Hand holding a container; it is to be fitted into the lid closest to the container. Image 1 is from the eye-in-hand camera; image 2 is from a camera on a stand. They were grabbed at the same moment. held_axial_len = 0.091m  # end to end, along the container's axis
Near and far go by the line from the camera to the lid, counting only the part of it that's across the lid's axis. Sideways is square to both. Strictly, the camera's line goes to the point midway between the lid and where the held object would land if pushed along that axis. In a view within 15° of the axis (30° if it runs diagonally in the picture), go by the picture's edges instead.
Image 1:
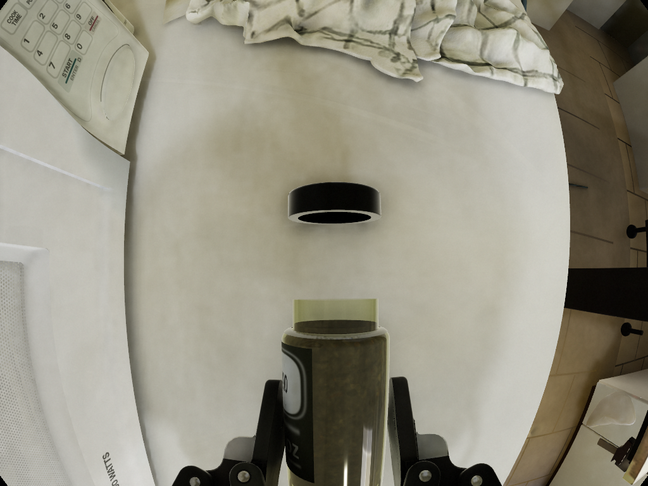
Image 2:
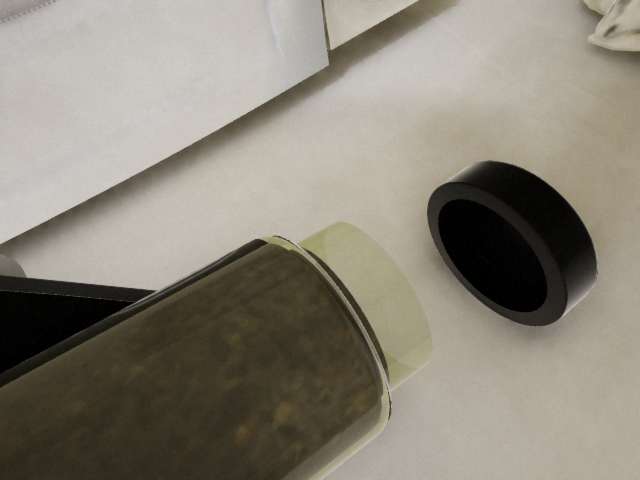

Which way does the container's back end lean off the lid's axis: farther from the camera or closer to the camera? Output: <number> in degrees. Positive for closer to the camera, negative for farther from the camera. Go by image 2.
6.1
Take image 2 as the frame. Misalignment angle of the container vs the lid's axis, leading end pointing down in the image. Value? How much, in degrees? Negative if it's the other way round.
3.1
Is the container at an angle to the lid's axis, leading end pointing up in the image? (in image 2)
No
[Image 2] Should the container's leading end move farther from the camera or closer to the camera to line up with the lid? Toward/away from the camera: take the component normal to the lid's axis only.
Farther
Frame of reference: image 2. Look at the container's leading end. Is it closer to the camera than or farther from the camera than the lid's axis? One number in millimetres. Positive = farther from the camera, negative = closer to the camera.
-16.8
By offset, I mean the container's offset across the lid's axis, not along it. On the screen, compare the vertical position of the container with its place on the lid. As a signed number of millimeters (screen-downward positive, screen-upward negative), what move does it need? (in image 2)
+8.7 mm
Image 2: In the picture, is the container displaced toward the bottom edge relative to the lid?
No
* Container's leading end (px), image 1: (335, 299)
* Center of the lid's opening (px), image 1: (334, 218)
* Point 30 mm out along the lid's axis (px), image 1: (335, 281)
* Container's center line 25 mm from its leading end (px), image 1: (335, 359)
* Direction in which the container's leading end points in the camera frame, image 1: [-0.01, -0.98, 0.19]
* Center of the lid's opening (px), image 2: (487, 256)
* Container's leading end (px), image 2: (372, 295)
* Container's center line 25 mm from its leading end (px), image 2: (270, 361)
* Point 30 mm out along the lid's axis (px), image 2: (400, 324)
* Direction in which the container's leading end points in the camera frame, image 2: [0.82, -0.46, 0.35]
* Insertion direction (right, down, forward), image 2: [0.80, -0.54, 0.26]
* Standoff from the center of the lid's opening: 36.0 mm
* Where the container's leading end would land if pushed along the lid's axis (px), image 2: (493, 205)
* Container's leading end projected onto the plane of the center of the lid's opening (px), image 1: (334, 211)
